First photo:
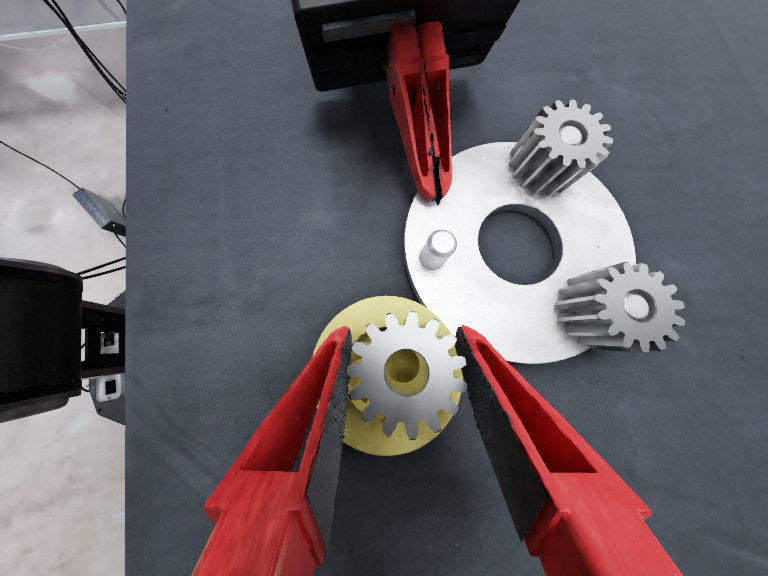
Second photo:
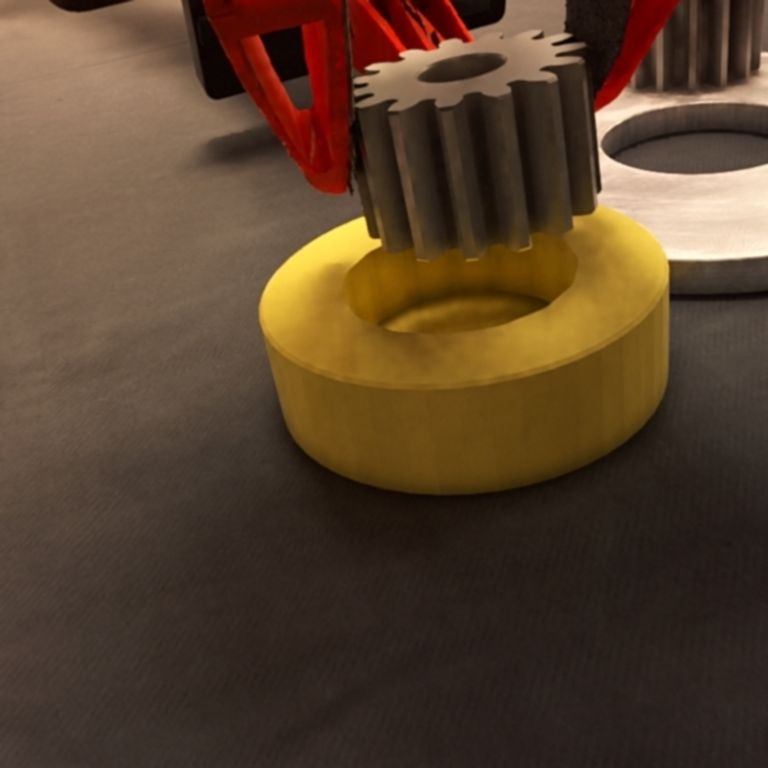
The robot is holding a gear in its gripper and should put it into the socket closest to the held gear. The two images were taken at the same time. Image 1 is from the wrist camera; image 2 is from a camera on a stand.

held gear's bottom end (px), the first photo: x=402, y=364
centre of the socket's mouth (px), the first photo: x=387, y=371
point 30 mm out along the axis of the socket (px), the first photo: x=389, y=384
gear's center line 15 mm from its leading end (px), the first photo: x=404, y=368
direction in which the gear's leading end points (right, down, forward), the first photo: [0.02, 0.21, 0.98]
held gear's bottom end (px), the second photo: x=482, y=209
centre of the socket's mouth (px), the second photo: x=457, y=272
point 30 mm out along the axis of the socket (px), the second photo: x=438, y=111
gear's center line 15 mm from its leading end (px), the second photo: x=470, y=129
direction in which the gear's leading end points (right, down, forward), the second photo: [0.20, 0.83, 0.52]
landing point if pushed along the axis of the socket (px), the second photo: x=487, y=255
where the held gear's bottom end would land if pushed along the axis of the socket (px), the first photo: x=400, y=362
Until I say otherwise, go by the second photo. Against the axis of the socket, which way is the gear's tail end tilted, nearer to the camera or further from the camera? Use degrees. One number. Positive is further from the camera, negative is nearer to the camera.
1.2
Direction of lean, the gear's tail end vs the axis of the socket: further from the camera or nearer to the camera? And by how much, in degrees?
1.2° further
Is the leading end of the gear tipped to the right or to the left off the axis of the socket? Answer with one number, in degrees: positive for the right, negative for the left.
2.8
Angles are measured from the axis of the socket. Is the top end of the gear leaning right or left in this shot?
Left.
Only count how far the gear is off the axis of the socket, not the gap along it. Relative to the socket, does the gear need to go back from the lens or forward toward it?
Forward toward the lens, 5.6 mm.
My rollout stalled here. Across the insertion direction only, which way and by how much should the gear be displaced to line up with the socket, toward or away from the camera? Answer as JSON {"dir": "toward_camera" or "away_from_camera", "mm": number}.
{"dir": "toward_camera", "mm": 5.6}
